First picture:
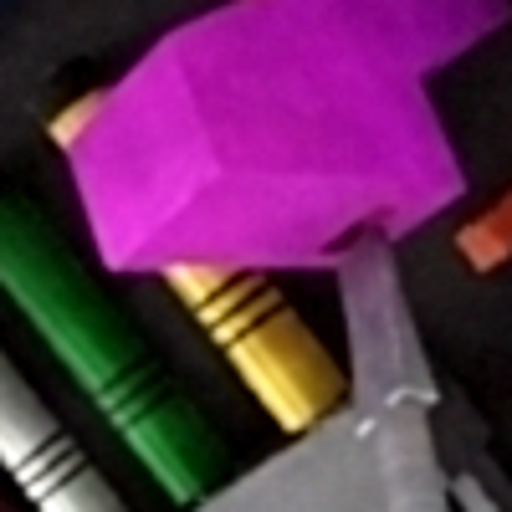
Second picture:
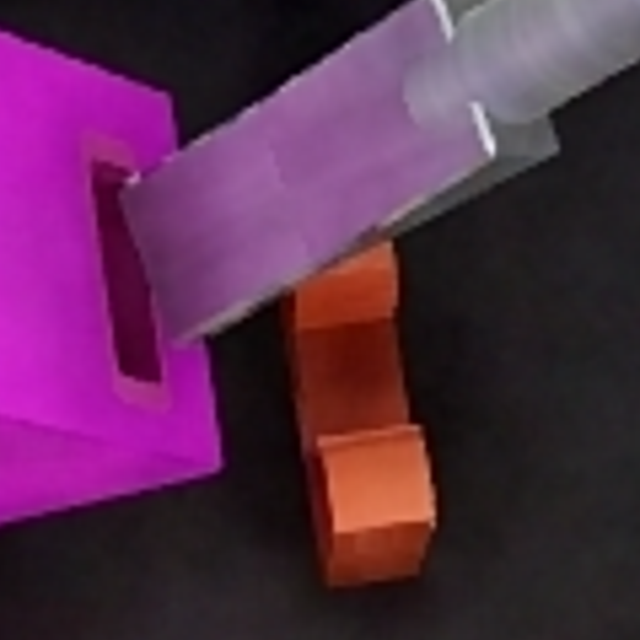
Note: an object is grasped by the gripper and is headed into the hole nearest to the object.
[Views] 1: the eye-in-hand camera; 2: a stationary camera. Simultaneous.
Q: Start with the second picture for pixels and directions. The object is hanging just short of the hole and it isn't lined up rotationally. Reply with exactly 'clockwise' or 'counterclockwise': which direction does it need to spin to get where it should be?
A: clockwise
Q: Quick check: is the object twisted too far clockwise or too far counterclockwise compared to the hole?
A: counterclockwise
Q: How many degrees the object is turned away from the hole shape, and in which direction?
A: 7° counterclockwise
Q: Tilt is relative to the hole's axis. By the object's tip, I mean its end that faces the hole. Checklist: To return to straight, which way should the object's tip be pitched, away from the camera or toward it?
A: The tip should be pitched 18° toward the camera.
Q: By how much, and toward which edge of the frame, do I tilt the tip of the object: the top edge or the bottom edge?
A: 12° toward the top edge
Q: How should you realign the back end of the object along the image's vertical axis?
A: Tilt it down
